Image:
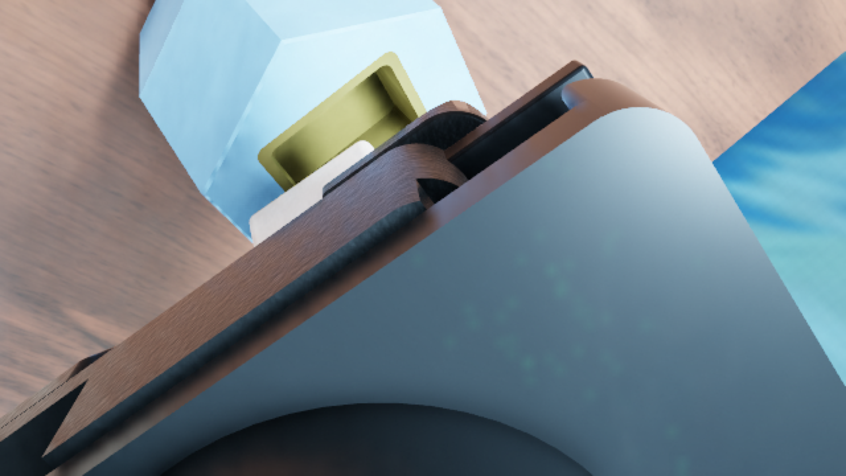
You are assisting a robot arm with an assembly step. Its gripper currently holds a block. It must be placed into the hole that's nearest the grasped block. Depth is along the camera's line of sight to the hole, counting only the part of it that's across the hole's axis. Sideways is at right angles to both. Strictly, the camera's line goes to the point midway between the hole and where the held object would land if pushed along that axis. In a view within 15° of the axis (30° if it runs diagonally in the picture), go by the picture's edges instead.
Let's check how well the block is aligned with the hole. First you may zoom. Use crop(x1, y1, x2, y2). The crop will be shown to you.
crop(140, 0, 510, 370)
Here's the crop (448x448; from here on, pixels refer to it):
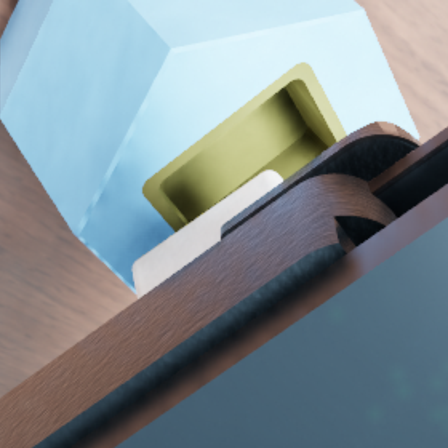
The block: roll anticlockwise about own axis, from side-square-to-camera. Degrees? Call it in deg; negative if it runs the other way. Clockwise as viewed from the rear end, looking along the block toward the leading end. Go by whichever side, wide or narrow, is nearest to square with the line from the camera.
20
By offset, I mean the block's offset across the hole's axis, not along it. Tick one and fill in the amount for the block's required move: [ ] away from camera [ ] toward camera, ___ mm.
Toward camera, 4.0 mm
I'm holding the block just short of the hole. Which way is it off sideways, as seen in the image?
Left.
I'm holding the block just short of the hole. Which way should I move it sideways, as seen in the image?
Right.
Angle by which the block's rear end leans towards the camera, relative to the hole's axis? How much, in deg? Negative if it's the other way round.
13
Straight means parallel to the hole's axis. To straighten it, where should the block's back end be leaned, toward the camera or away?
It should be leaned away from the camera.
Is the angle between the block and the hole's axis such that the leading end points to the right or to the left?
right
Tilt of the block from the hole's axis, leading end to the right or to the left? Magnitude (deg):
11 degrees right
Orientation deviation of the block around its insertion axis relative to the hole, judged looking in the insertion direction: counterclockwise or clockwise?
counterclockwise
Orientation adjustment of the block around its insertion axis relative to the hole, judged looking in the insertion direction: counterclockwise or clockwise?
clockwise
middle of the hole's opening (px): (263, 182)
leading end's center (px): (247, 266)
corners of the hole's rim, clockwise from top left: (154, 187), (300, 74), (357, 179), (231, 278)
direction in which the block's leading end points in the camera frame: [-0.27, -0.61, 0.74]
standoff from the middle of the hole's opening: 9.5 mm
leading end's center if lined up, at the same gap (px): (289, 213)
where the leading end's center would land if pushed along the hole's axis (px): (223, 235)
